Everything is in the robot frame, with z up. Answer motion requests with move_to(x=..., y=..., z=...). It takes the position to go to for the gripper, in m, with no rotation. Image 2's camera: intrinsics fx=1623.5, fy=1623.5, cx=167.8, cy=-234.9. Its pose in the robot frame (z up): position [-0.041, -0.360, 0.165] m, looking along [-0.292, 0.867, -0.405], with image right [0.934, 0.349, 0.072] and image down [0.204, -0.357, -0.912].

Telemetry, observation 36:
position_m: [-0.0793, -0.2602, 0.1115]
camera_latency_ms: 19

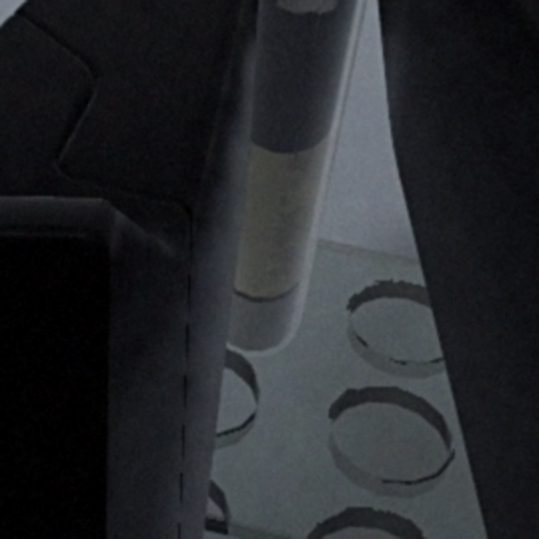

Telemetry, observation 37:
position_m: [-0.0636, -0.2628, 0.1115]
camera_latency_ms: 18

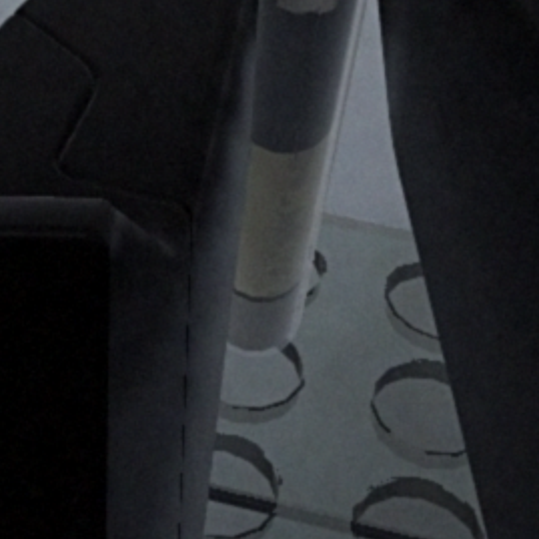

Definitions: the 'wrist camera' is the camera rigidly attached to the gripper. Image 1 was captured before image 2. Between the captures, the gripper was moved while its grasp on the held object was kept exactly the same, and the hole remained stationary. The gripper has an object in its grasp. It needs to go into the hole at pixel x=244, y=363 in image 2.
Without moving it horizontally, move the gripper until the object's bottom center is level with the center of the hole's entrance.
move_to(x=-0.0636, y=-0.2628, z=0.1062)
